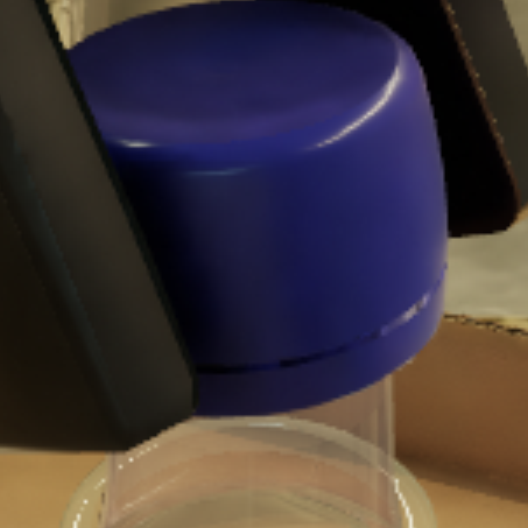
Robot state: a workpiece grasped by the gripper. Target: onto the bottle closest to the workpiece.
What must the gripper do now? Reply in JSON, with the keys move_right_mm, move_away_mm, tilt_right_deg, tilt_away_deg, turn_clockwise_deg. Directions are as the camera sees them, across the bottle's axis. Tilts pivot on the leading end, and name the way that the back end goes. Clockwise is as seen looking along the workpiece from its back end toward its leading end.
{"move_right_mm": -0.5, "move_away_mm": 0.5, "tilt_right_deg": 6, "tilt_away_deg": -6, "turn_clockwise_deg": 0}
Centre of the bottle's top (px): (251, 362)
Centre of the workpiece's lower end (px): (258, 319)
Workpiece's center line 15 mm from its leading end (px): (235, 148)
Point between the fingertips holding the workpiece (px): (294, 323)
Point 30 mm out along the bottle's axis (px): (251, 31)
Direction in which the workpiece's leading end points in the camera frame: [0.02, 0.84, 0.55]
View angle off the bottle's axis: 53°
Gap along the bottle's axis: 4.7 mm
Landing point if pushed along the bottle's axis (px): (258, 366)
